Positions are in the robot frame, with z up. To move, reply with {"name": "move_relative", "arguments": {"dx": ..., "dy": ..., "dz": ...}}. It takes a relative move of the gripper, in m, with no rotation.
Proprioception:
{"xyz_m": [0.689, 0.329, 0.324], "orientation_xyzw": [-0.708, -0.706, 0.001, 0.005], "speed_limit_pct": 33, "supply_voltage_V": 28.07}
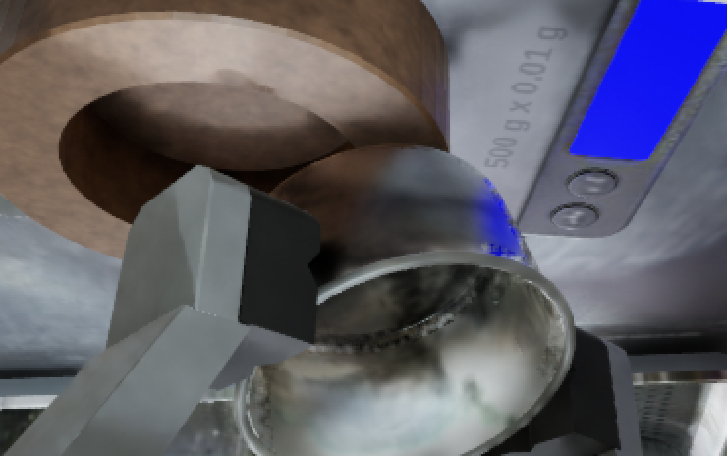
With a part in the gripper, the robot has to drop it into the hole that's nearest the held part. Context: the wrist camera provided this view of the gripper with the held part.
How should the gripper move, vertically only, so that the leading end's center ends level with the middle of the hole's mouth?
{"name": "move_relative", "arguments": {"dx": 0.000, "dy": 0.000, "dz": -0.011}}

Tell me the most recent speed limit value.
33%
